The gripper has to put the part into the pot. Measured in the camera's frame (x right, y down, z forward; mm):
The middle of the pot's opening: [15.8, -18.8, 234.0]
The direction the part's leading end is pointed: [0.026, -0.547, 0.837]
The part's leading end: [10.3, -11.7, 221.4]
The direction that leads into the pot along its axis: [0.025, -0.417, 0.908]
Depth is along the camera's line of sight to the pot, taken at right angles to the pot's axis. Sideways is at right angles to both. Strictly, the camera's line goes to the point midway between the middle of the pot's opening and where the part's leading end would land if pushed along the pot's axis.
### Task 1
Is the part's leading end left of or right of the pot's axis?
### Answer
left

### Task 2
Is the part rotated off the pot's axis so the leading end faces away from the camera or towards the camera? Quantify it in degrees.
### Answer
8° towards

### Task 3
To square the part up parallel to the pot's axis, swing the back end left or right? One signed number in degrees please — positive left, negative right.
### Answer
-1

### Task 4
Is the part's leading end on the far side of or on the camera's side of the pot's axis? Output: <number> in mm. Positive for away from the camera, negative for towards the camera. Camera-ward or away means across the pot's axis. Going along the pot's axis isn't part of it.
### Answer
1
